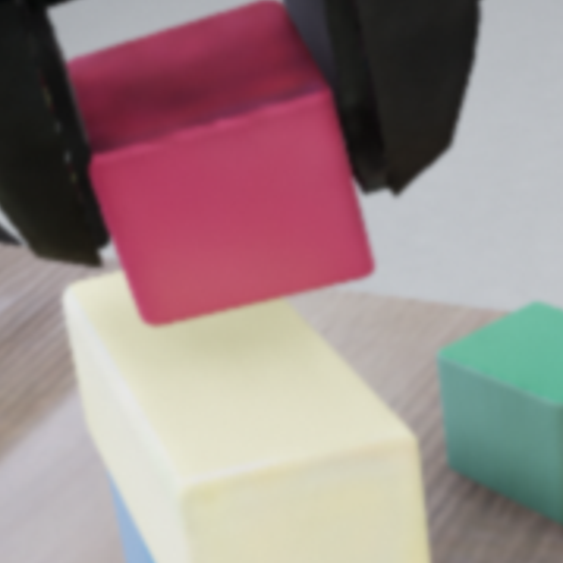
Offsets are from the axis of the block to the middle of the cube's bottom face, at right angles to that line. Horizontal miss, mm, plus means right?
5.5 mm
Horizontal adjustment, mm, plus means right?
-5.5 mm
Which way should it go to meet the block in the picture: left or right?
Left
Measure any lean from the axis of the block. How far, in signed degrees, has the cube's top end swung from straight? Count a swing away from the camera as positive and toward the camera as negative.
-10°
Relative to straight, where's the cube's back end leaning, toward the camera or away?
It's leaning toward the camera.
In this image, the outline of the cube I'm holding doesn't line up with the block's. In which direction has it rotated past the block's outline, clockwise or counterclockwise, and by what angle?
Clockwise, 12°.
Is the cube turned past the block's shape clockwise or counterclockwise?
clockwise
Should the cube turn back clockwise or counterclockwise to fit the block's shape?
counterclockwise
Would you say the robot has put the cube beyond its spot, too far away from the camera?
Yes
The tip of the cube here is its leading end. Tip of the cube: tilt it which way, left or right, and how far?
6° to the left
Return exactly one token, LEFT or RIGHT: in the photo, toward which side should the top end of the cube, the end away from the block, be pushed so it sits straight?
RIGHT
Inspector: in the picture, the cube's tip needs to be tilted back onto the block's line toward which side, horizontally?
Left
